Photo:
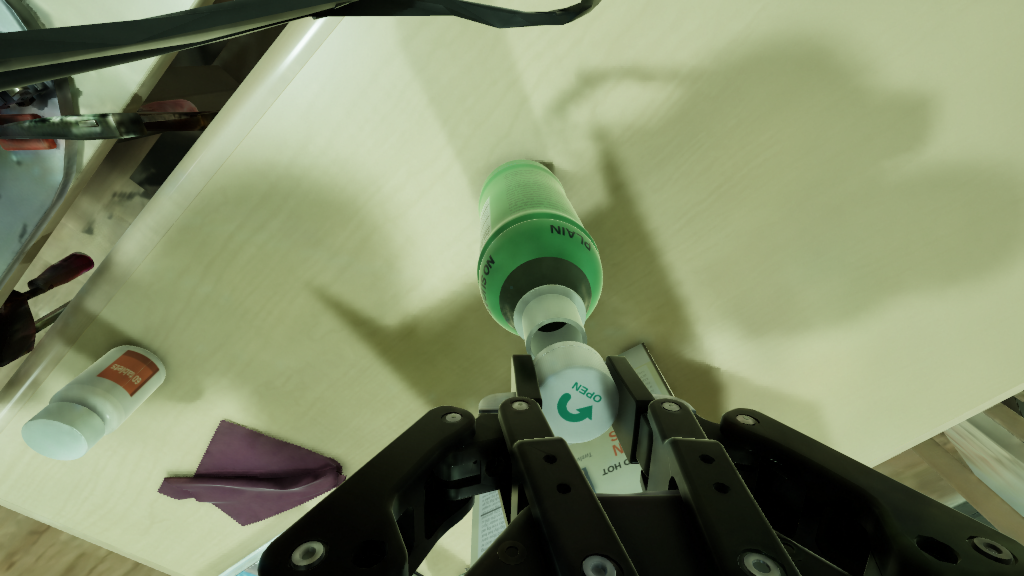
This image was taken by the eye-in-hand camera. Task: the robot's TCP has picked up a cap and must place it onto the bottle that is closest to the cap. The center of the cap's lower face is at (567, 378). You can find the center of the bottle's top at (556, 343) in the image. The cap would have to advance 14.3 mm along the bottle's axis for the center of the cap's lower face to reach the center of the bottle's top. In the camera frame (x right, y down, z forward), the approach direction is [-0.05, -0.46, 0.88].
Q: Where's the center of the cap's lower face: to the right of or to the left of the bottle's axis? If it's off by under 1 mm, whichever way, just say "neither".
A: neither
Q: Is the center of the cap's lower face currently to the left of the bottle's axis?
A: no
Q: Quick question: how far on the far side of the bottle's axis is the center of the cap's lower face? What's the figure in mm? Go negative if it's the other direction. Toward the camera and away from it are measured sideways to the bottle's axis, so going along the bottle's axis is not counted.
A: 6.3
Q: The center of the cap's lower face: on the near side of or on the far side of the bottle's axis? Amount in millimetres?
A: 6.3 mm to the far side
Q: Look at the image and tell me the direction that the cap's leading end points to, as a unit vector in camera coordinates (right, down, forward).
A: [-0.04, -0.26, 0.96]
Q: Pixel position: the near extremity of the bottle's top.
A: (550, 318)
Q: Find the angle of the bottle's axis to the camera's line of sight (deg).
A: 36
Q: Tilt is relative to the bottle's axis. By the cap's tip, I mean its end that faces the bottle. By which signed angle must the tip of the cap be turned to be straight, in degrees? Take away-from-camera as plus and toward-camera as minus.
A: -12°
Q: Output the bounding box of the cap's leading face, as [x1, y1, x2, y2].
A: [527, 340, 606, 413]
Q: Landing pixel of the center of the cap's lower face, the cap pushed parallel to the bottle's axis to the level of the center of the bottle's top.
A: (561, 355)
